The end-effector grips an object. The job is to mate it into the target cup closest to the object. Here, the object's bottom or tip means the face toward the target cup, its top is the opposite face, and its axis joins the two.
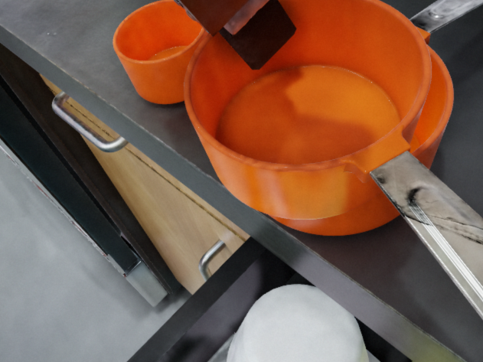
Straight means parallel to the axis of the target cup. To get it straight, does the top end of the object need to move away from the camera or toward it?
Away

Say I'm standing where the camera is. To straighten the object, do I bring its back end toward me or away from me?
Away

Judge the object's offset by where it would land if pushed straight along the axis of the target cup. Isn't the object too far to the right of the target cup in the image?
No

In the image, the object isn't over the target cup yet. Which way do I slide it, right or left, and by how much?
Right, 10.2 mm

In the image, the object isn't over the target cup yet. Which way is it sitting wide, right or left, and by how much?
Left, 10.2 mm

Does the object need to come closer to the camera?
No.

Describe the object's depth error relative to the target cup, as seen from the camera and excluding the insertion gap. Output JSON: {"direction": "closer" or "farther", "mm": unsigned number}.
{"direction": "closer", "mm": 26.6}

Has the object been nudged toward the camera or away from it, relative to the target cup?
Toward it
